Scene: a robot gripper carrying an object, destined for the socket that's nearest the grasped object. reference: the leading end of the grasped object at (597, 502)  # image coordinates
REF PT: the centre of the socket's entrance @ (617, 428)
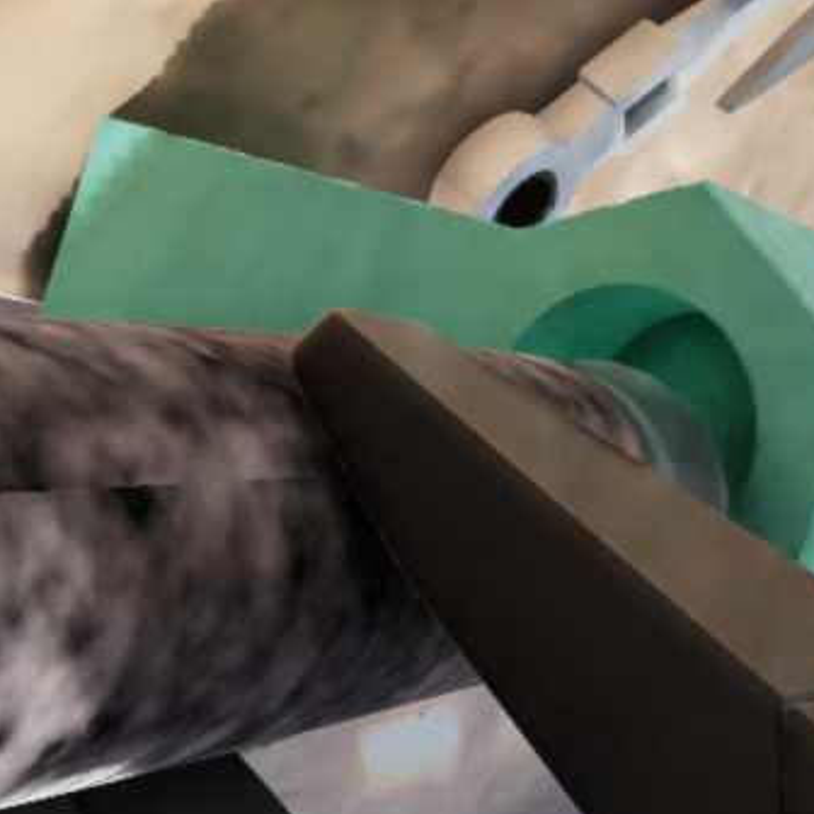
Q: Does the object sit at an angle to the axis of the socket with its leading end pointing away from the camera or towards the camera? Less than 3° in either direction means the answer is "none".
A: none
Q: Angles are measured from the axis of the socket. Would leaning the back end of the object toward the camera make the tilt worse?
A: Yes
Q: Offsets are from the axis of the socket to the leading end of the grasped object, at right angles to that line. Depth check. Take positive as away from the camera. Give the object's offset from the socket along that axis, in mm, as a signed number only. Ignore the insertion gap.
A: -1
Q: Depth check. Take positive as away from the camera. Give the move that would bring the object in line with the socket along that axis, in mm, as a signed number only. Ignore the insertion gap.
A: +1
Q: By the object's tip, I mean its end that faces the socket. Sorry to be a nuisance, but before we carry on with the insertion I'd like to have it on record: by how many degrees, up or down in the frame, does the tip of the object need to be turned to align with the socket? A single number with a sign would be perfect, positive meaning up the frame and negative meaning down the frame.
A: -4.1°
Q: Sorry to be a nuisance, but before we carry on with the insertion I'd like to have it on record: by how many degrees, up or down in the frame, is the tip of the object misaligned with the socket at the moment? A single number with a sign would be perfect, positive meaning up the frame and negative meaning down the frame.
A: +4.1°
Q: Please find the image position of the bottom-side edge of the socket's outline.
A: (596, 575)
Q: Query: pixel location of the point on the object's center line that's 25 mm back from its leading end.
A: (450, 514)
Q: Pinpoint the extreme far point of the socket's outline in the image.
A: (487, 411)
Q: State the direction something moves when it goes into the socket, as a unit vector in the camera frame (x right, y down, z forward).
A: [0.48, 0.08, 0.87]
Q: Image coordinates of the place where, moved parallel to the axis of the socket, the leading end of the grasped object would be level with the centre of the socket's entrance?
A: (616, 504)
